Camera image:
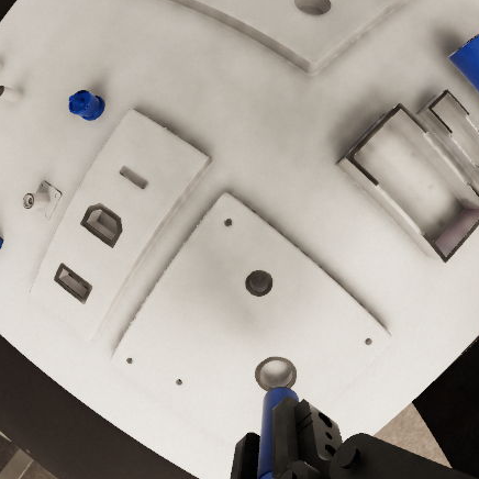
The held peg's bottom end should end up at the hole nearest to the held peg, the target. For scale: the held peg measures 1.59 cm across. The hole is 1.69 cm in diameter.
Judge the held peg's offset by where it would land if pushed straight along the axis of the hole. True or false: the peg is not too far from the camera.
True
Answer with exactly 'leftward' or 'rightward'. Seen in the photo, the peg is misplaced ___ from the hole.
rightward
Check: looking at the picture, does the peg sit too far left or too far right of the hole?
Too far right
